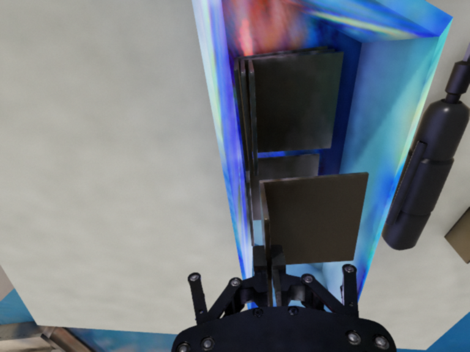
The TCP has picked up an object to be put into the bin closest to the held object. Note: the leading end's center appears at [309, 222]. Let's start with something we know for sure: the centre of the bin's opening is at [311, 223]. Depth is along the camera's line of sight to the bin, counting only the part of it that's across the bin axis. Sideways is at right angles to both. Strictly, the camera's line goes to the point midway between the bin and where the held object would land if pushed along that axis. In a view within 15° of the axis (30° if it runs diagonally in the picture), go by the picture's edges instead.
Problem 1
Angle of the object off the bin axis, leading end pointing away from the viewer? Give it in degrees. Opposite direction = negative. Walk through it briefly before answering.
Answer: If it were straight, the object would be seen about 46° from end-on
It's seen about 43° from end-on
Its back end leans 46 - 43 = 3° toward the viewer, so its leading end points away from the viewer
Final answer: +3

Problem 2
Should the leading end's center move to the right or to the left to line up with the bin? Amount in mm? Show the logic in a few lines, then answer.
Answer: Leading end at [309, 222], bin at [311, 223]
Gap along the axis ≈ 4.7 mm
Pushed straight in, it lands at [308, 218]
Its miss has a component of 1.6 px to the left
Scale that way ≈ 1.38 px/mm
Offset = 1.6 / 1.38 = 1.2 mm
Final answer: Right, 1.2 mm

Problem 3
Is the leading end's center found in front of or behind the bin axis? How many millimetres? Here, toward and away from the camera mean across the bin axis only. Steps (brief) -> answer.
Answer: Leading end at [309, 222], bin at [311, 223]
Gap along the axis ≈ 4.7 mm
Pushed straight in, it lands at [308, 218]
Its miss has a component of 6.1 px toward the viewer
Scale that way ≈ 0.96 px/mm
Offset = 6.1 / 0.96 = 6.4 mm
Final answer: In front, 6.4 mm

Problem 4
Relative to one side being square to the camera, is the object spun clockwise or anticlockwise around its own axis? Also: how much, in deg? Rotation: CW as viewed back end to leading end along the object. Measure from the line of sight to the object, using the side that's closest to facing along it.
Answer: Clockwise, 17°

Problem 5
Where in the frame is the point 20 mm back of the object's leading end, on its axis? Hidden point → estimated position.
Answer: [316, 242]

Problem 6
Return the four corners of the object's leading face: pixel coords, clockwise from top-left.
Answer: [258, 179], [367, 171], [352, 258], [264, 263]

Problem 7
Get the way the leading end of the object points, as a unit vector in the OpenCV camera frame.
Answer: [0.01, -0.51, 0.86]

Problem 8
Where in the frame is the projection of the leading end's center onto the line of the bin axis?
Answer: [313, 228]
